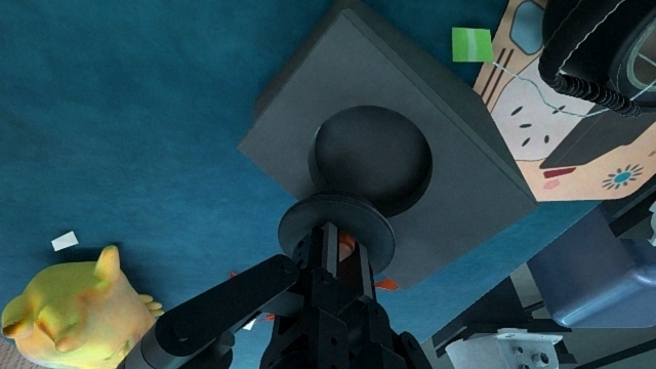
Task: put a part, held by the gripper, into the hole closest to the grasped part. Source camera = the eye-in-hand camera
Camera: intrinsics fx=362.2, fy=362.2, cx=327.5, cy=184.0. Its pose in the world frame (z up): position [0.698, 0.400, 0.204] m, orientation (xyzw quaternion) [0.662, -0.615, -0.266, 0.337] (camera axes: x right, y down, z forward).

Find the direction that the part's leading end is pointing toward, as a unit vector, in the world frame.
[-0.21, -0.25, -0.95]
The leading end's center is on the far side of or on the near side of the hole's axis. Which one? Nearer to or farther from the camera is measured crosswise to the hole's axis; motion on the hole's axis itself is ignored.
far side
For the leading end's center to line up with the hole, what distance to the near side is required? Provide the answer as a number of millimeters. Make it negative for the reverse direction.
+34.7
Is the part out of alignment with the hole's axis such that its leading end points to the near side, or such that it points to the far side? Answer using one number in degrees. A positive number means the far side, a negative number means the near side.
-7.8
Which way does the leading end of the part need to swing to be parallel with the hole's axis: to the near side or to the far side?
far side
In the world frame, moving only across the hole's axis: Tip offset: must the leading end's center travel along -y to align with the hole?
yes
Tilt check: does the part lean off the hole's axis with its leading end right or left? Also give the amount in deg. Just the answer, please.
left, 5.1 deg
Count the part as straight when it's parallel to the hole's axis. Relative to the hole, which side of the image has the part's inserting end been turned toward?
Left
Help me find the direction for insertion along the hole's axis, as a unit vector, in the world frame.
[-0.34, -0.31, -0.88]
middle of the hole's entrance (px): (367, 166)
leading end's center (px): (339, 224)
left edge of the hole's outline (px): (309, 147)
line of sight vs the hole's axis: 25.8 deg
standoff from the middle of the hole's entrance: 9.5 mm
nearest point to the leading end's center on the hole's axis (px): (365, 174)
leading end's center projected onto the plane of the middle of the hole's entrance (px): (342, 215)
